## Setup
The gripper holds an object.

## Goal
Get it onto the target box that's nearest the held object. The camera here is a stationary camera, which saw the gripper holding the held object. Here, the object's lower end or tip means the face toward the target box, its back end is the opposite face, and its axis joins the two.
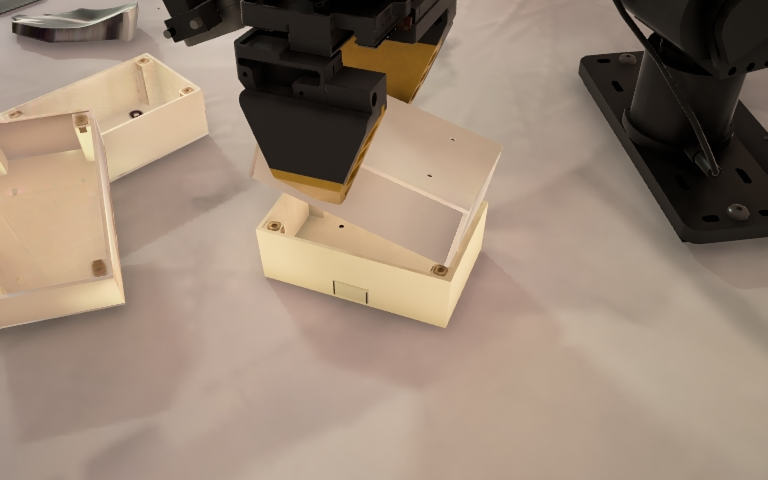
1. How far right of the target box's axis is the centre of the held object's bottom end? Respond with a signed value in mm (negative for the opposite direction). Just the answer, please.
-1.2
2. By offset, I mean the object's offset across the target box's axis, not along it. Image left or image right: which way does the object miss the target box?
Image left
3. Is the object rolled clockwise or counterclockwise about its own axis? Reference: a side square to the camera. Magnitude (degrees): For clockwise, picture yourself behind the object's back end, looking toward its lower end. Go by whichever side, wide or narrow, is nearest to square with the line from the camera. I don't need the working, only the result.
11° clockwise
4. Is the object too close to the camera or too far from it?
Too close
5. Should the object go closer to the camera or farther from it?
Farther
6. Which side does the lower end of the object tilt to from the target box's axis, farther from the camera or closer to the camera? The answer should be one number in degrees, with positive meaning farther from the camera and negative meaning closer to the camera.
-1
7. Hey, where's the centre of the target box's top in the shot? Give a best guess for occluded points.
[374, 215]
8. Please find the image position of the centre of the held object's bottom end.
[371, 187]
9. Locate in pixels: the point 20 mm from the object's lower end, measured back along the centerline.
[380, 157]
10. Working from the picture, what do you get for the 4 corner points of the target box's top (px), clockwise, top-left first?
[309, 158], [488, 201], [451, 282], [255, 229]
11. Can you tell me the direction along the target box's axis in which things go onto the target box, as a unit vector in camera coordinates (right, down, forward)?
[0.00, 0.74, 0.67]
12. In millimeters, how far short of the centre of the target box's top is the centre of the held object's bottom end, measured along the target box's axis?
21.9 mm
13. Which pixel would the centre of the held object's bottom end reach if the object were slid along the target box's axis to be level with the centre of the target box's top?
[371, 219]
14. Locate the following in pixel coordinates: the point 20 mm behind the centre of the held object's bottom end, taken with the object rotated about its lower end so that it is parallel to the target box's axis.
[370, 156]
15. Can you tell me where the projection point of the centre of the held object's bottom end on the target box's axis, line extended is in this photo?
[373, 183]
